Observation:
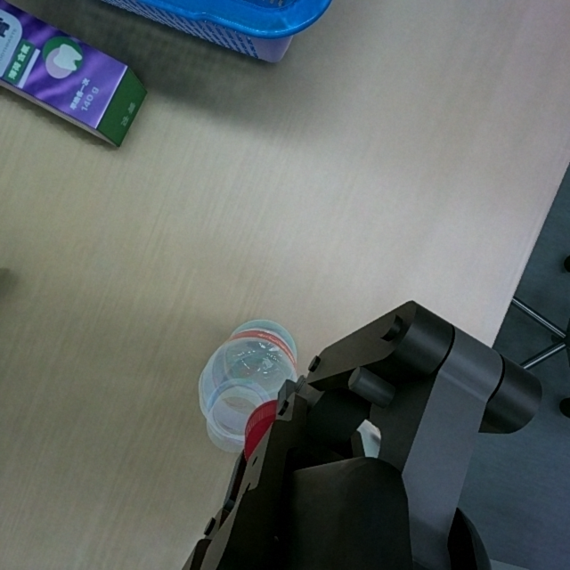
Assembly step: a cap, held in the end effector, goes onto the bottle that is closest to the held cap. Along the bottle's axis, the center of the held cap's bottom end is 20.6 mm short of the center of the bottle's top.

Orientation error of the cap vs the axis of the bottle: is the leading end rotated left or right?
left
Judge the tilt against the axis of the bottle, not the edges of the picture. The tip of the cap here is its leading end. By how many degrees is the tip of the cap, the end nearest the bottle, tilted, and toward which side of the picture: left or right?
4° to the left
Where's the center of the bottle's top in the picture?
[239, 412]
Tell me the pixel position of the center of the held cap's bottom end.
[279, 432]
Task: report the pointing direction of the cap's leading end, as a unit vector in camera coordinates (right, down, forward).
[-0.06, -0.06, 1.00]
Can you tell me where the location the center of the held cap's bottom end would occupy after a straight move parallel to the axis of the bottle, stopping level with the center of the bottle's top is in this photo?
[280, 414]
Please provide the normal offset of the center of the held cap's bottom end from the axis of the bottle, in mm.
19.9 mm
